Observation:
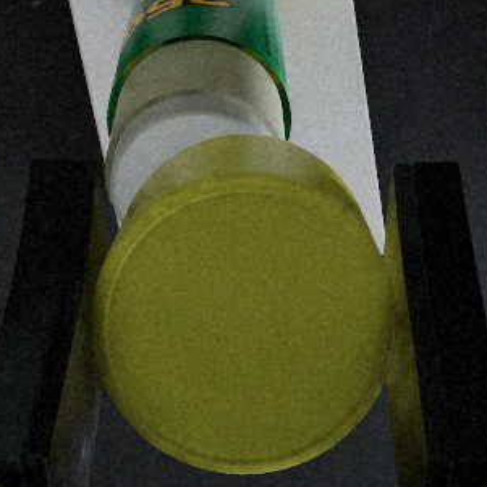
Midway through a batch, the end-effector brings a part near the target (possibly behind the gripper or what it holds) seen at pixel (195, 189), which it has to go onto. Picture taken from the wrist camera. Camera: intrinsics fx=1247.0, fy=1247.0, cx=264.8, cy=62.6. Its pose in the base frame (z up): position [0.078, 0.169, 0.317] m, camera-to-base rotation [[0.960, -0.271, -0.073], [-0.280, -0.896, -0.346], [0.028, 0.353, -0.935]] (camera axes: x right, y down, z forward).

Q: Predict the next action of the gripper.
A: Tilt the part's rear end 17° further from the camera, pivoting on its leading end. Shift the part 6.5 mm to the left and 5.4 mm further from the camera. Then push it straight on.
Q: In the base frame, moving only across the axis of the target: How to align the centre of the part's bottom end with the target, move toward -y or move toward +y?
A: -y
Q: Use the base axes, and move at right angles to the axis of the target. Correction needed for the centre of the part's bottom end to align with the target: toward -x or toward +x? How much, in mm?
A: -x, 7.8 mm
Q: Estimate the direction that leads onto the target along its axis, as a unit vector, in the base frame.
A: [0.00, 0.00, -1.00]
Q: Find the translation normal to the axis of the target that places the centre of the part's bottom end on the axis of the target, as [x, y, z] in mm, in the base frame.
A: [-7.8, -3.1, 0.0]
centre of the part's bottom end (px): [244, 259]
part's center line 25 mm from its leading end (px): [244, 316]
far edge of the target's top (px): [195, 266]
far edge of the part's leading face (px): [241, 382]
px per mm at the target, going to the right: 7.0
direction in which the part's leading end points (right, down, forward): [-0.02, -0.07, 1.00]
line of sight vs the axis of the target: 26°
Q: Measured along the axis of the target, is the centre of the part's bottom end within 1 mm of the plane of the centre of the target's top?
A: no
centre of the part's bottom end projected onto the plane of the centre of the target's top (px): [241, 155]
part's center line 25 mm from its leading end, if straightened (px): [247, 382]
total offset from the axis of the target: 8.4 mm
